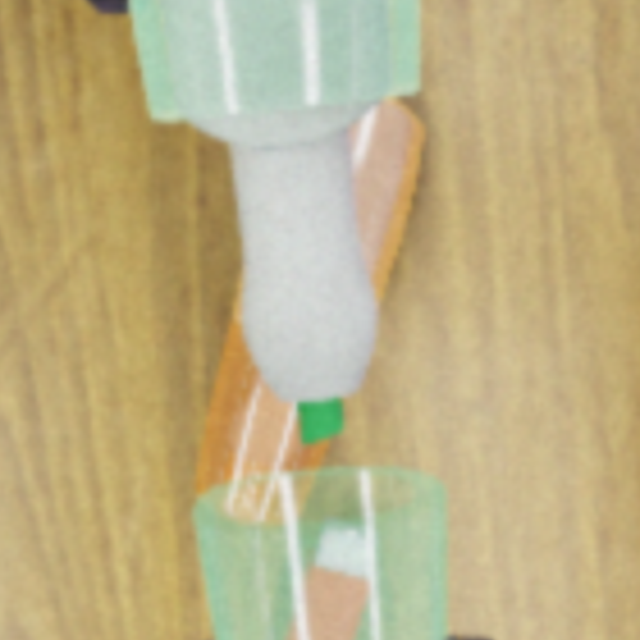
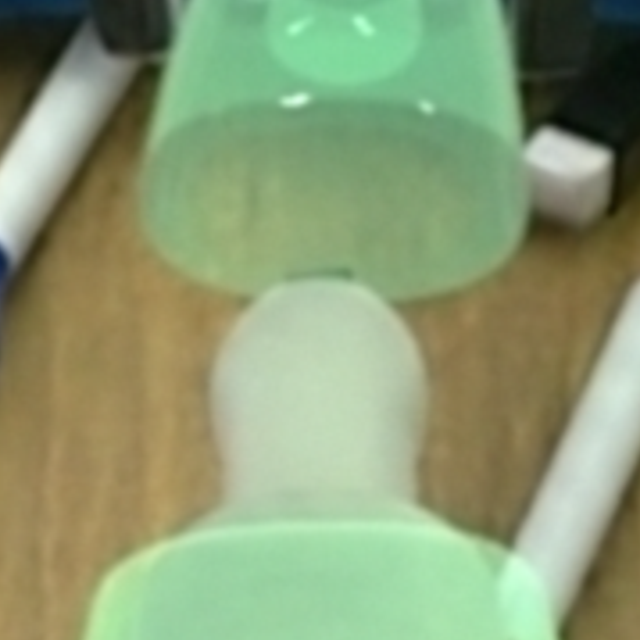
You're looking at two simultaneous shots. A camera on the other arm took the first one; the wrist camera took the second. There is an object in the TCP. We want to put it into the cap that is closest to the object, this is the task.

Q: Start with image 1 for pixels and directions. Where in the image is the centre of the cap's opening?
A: (319, 497)

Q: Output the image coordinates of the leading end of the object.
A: (323, 444)

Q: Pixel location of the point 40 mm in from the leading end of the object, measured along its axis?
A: (279, 33)

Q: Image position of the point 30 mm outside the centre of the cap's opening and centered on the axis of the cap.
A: (295, 198)

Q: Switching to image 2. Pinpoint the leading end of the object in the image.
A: (319, 270)

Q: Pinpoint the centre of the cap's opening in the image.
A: (332, 204)

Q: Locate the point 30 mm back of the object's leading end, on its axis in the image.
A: (319, 580)

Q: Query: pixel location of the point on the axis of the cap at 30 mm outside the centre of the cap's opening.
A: (315, 472)

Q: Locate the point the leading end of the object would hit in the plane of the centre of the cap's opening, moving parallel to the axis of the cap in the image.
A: (322, 232)

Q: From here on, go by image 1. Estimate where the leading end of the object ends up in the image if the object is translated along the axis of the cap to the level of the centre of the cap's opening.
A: (327, 488)

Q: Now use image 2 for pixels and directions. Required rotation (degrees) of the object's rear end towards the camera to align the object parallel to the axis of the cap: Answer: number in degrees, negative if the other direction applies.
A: 4

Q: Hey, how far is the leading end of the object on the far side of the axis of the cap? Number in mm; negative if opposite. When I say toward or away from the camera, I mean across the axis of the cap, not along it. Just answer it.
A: 2.1

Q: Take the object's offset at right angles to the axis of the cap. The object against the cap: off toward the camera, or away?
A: away

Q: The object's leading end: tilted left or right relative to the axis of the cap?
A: Left
